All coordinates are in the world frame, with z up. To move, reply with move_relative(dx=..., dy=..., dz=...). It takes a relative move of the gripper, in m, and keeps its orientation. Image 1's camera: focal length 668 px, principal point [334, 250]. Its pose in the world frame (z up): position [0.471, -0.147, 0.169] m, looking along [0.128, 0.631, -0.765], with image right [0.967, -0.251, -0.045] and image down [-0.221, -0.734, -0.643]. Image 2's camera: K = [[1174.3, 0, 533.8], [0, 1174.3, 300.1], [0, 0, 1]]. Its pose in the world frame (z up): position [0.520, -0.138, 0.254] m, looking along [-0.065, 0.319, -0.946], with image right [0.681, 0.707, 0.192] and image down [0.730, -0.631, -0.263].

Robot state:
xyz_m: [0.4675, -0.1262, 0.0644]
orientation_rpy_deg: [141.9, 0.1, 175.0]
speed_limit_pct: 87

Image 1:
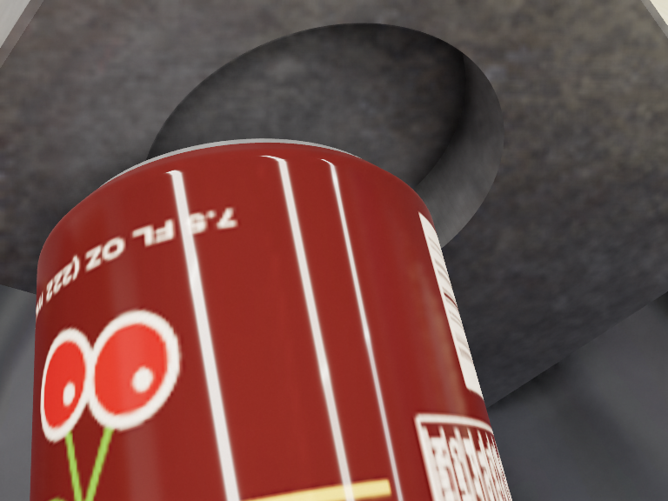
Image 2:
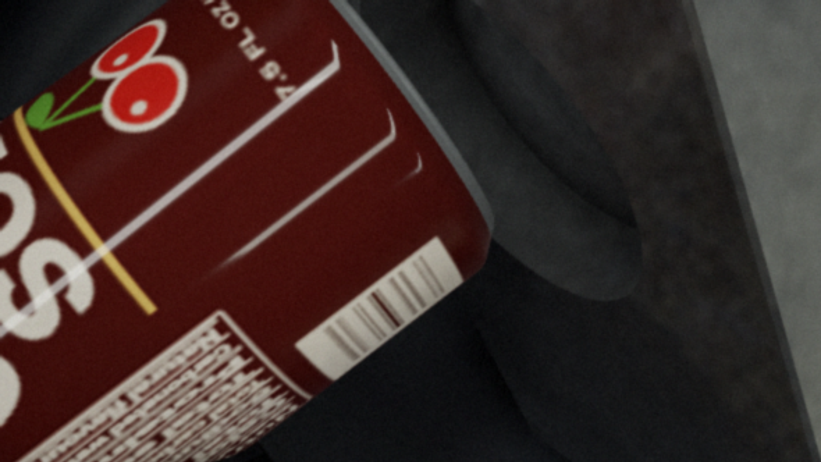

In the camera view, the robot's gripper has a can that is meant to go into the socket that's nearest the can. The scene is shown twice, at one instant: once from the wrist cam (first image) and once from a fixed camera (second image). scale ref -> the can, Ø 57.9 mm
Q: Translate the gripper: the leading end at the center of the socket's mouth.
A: move_relative(dx=0.0158, dy=0.0062, dz=-0.0006)
